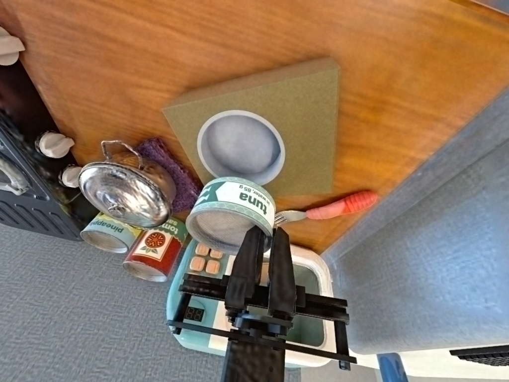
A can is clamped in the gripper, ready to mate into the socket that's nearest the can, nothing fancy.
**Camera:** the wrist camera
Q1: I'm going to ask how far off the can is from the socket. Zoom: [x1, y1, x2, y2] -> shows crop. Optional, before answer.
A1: [140, 40, 360, 260]
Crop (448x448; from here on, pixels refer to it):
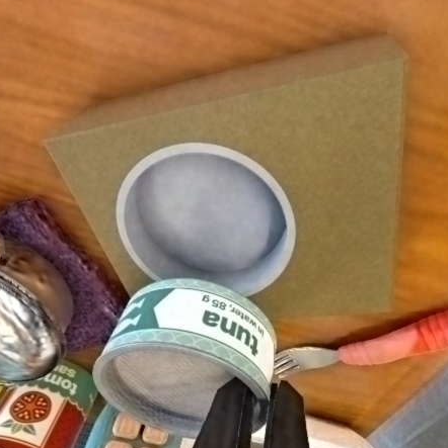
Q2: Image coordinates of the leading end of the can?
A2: [200, 334]
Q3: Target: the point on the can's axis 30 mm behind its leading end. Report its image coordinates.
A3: [181, 396]
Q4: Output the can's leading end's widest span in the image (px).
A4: 154 px
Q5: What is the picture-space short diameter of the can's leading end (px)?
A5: 94 px
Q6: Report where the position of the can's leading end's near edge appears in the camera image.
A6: [217, 282]
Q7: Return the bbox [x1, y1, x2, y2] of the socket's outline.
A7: [124, 152, 286, 295]
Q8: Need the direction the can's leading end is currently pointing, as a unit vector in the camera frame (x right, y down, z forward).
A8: [0.18, -0.72, 0.67]
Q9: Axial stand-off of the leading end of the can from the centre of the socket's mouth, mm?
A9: 27.8 mm
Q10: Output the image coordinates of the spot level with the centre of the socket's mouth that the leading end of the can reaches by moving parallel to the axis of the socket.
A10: [211, 290]
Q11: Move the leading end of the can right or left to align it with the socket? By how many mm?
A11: left, 9.7 mm
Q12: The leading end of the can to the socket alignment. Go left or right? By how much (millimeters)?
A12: left, 9.7 mm
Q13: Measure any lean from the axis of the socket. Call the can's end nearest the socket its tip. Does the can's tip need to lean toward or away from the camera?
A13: It needs to lean away from the camera.
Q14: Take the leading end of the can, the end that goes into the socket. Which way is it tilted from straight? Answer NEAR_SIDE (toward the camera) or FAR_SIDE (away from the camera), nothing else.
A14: NEAR_SIDE
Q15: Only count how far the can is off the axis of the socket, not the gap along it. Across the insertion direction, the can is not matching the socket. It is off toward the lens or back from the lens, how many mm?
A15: Back from the lens, 29.2 mm.
